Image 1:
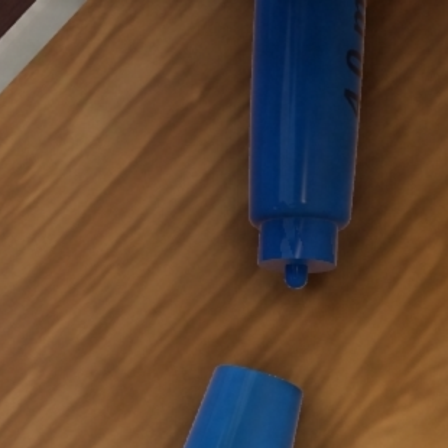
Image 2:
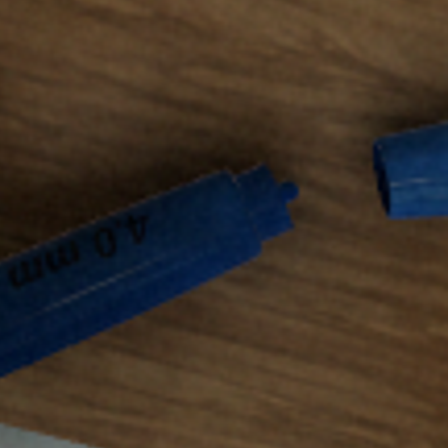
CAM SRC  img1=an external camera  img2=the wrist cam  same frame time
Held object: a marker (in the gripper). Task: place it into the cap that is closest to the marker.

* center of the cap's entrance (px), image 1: (259, 379)
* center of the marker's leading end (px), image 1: (295, 289)
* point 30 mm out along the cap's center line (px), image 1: (310, 208)
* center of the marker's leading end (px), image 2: (297, 186)
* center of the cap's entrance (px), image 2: (381, 178)
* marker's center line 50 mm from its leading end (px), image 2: (42, 299)
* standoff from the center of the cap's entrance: 15 mm
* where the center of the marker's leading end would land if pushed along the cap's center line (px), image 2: (382, 174)
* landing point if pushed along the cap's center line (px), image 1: (268, 380)
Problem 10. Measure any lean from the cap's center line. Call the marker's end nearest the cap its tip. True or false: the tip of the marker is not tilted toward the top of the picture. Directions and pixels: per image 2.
False
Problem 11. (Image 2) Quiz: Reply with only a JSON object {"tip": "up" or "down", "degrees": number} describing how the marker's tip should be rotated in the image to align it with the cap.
{"tip": "down", "degrees": 15}
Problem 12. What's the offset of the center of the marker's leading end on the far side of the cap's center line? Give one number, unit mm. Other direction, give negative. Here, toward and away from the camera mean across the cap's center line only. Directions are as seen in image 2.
-2
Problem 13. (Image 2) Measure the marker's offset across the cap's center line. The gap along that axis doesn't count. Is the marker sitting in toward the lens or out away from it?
in
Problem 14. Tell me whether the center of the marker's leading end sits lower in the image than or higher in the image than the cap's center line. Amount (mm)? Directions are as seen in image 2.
0 mm
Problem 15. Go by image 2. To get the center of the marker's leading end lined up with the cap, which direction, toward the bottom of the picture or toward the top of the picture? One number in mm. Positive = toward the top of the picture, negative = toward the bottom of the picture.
0
